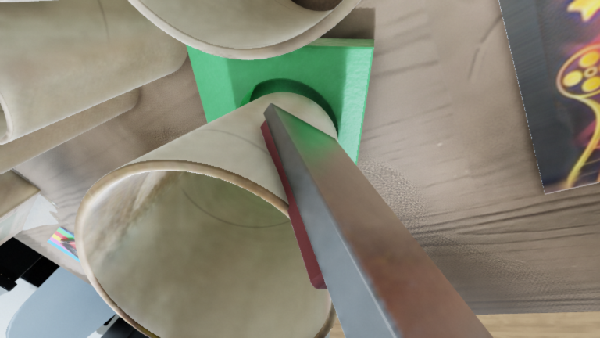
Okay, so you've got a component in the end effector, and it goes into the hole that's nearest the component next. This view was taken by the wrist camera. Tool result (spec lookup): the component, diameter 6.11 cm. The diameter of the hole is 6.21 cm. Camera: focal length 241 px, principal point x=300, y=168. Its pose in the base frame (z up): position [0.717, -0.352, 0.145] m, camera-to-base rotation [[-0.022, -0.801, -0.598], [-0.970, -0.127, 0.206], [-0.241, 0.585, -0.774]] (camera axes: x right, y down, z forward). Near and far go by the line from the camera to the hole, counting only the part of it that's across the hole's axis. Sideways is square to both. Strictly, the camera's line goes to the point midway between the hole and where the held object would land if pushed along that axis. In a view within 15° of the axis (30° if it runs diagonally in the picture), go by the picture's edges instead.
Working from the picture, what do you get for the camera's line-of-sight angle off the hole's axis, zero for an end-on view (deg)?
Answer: 32.8
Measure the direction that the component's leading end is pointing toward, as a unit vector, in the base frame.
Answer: [-0.21, 0.10, -0.97]
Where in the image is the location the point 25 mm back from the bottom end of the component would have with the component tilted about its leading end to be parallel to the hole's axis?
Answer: x=271, y=172
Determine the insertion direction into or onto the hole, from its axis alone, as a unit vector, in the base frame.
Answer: [0.00, 0.00, -1.00]
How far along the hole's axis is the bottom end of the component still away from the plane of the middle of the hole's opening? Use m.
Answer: 0.009 m
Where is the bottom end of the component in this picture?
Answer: x=285, y=146
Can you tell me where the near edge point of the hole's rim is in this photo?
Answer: x=311, y=87
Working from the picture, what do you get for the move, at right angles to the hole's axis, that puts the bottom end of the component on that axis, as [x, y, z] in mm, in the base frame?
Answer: [5.2, 1.6, 0.0]
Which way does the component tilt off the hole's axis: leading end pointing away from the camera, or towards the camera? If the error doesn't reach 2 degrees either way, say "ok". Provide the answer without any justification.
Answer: Away
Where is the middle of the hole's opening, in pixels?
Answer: x=286, y=131
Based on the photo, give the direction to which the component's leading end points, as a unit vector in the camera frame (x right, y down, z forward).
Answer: [0.14, -0.41, 0.90]
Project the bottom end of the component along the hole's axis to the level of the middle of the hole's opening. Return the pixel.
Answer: x=289, y=139
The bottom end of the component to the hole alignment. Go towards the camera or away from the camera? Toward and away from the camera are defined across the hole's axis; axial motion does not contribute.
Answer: Towards
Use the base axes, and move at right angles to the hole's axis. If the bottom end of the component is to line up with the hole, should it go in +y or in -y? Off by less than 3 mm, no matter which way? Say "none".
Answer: none
